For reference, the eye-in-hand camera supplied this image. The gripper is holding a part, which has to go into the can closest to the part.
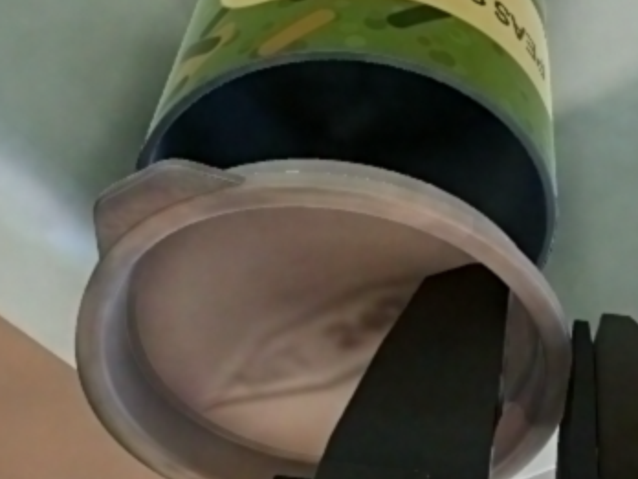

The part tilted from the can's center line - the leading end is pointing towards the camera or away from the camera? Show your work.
If it were straight, the part would be seen about 49° from end-on
It's seen about 47° from end-on
Its back end leans 49 - 47 = 2° towards the camera, so its leading end points away from the camera
Final answer: Away
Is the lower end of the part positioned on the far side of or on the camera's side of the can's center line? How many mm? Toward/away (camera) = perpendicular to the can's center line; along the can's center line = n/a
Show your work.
Leading end at x=336, y=323, can at x=349, y=220
Gap along the axis ≈ 20.4 mm
Pushed straight in, it lands at x=351, y=219
Its miss has a component of 1.0 px towards the camera
Scale that way ≈ 4.79 px/mm
Offset = 1.0 / 4.79 = 0.2 mm
Final answer: Camera's side, 0.2 mm
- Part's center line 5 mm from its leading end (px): x=331, y=351
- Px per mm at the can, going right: 6.7
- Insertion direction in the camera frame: [-0.05, -0.60, 0.80]
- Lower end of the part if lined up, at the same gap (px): x=333, y=323
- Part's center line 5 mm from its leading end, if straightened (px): x=332, y=351
